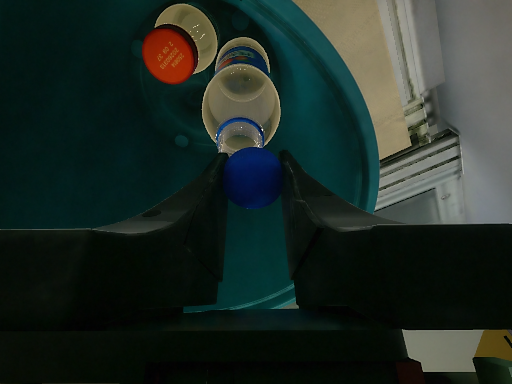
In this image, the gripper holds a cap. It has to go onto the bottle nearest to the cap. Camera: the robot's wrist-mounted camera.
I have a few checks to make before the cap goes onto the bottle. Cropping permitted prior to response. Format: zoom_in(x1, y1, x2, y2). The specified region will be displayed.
zoom_in(210, 100, 340, 230)
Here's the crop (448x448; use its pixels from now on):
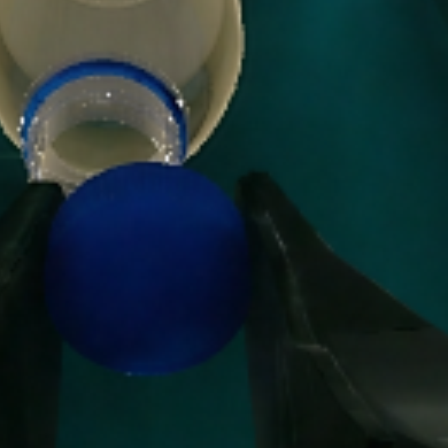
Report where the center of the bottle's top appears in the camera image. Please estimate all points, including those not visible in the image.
[103, 177]
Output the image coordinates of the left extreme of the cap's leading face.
[48, 251]
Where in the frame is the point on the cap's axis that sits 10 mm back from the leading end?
[148, 288]
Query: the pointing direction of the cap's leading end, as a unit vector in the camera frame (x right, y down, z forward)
[-0.02, -0.57, 0.82]
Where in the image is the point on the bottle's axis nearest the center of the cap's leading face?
[100, 253]
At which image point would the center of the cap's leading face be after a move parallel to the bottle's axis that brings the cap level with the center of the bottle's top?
[145, 177]
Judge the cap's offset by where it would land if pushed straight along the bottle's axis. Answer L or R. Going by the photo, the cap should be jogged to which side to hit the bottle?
L
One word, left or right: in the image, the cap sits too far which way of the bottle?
right
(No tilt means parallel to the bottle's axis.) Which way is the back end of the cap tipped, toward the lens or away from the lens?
Toward the lens
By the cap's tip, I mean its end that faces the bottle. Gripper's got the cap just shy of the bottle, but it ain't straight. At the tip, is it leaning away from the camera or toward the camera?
Away
